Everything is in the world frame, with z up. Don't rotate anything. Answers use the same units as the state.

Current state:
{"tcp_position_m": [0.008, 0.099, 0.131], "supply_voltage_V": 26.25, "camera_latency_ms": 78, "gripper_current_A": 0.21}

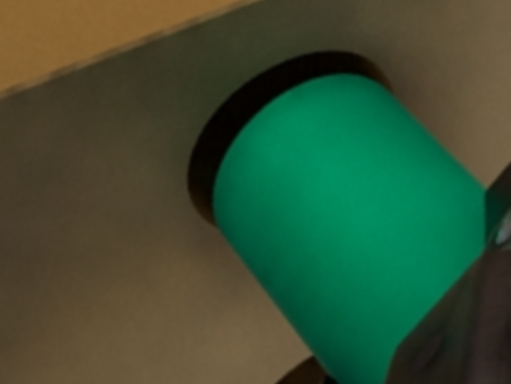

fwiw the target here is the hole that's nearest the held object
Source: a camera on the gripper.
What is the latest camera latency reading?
78 ms

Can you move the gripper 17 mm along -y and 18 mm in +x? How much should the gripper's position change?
[0.018, -0.017, 0.000]
